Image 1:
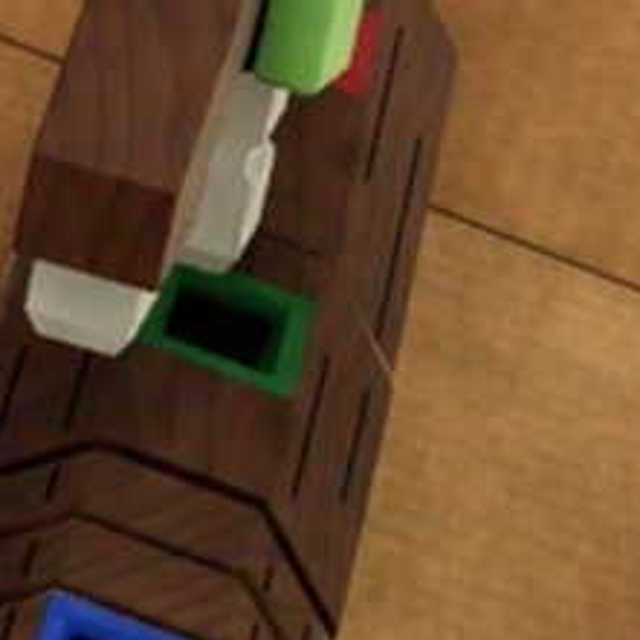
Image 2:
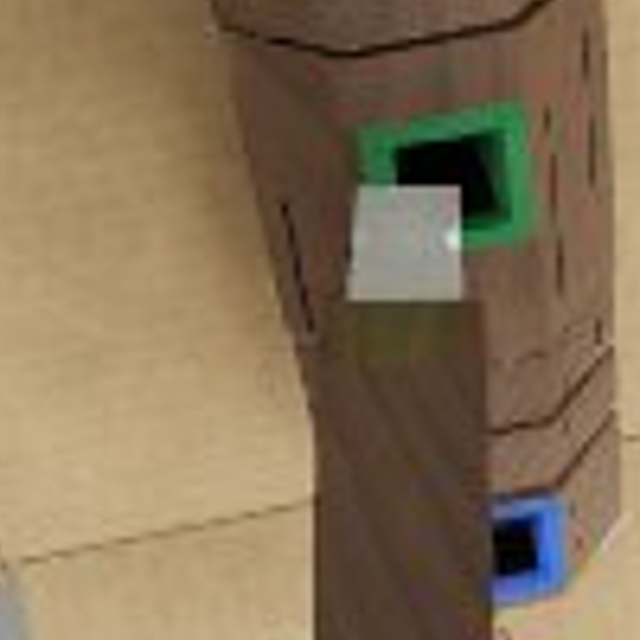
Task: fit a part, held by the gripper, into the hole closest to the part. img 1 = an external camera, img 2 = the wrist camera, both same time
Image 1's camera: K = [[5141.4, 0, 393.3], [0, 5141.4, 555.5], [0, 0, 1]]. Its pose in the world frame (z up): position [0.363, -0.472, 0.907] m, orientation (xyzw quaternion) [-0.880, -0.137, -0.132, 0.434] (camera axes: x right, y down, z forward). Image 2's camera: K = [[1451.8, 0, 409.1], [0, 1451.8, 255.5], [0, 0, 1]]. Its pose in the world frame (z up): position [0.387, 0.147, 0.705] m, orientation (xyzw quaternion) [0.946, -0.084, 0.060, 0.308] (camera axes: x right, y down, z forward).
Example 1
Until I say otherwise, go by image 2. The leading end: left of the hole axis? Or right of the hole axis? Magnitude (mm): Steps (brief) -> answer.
Leading end at (408,217), hole at (449,187)
Gap along the axis ≈ 6.9 mm
Pushed straight in, it lands at (399,187)
Its miss has a component of 48.1 px left
Scale that way ≈ 7.89 px/mm
Offset = 48.1 / 7.89 = 6.1 mm
Answer: 6.1 mm left
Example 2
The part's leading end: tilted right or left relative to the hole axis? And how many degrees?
8° right
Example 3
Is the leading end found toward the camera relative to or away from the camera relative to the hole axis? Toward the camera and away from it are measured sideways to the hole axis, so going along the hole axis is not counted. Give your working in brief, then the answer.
Image 2: leading end at (408,217), hole at (449,187)
Image 1: leading end at (195,251), hole at (223,320)
Let g be the gap along the axis, d the offset away from image 2's camera, and s the offset to the right in image 2
s ≈ -6.1 mm
In image 2 it looks 1.8 mm out along the axis: 0.57 g + 0.82 d + 0.02 s = 1.8
In image 1 it looks 6.2 mm out along the axis: 0.83 g - 0.55 d + 0.13 s = 6.2
Solving: g = 6.8 mm, d = -2.4 mm
Answer: toward
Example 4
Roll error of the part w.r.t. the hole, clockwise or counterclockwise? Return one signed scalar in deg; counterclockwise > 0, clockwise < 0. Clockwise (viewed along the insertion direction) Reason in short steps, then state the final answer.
Across its leading end, its midline runs from (367,218) to (449,216)
Matched to the hole, that would run from (367,222) to (448,212)
So it's rolled about 6° clockwise
Answer: -6
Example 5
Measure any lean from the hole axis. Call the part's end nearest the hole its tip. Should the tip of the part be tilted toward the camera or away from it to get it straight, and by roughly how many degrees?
Toward the camera, 8°
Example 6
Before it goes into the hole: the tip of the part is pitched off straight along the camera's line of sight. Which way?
Away from the lens
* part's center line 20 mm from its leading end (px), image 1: (228,105)
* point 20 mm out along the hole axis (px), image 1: (279,193)
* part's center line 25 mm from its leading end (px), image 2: (406,326)
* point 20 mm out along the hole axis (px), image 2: (481,279)
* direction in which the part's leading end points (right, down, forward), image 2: [0.01, -0.49, 0.87]
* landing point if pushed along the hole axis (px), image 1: (176,294)
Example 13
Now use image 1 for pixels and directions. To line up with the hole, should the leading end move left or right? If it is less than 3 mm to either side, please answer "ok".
right
